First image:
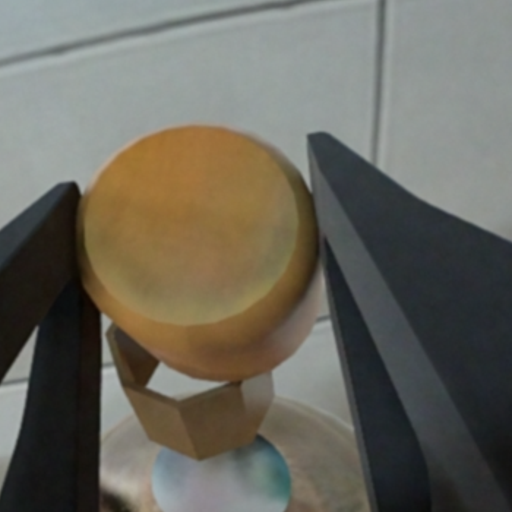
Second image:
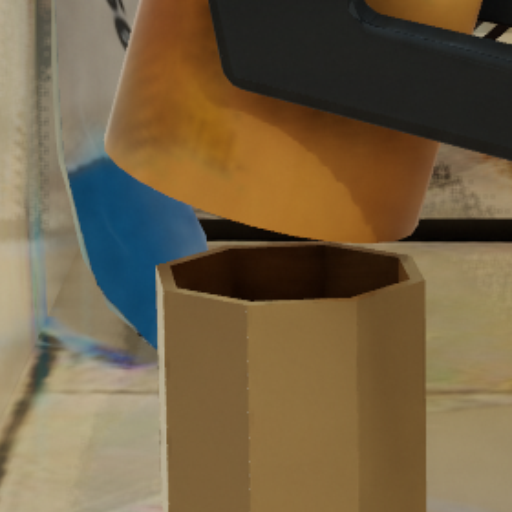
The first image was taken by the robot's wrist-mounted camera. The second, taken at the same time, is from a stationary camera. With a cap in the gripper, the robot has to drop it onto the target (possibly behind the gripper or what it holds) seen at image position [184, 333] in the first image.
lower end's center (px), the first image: x=221, y=284
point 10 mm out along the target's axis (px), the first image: x=175, y=302
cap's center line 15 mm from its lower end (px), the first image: x=212, y=254
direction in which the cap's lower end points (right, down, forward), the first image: [0.08, 0.41, 0.91]
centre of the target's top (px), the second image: x=289, y=272
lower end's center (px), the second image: x=260, y=182
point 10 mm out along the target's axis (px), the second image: x=287, y=176
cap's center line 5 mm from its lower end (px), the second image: x=273, y=137
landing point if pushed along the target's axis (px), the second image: x=262, y=254
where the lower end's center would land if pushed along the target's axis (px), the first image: x=226, y=308
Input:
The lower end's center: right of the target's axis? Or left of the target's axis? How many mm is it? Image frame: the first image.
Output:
8 mm right
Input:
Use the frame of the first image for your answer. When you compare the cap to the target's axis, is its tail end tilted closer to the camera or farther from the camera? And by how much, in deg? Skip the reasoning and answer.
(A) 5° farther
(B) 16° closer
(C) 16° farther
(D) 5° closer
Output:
B
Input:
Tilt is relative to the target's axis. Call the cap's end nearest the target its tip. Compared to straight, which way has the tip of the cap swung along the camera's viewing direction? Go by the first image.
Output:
Away from the camera
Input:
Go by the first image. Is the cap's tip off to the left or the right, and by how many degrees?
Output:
The right, 3°
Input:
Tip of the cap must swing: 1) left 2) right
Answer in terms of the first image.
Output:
1
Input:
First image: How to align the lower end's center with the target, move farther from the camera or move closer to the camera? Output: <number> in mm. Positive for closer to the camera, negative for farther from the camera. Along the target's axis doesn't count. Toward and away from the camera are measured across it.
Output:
3
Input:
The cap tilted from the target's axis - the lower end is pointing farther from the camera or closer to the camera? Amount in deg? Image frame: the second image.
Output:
4° farther
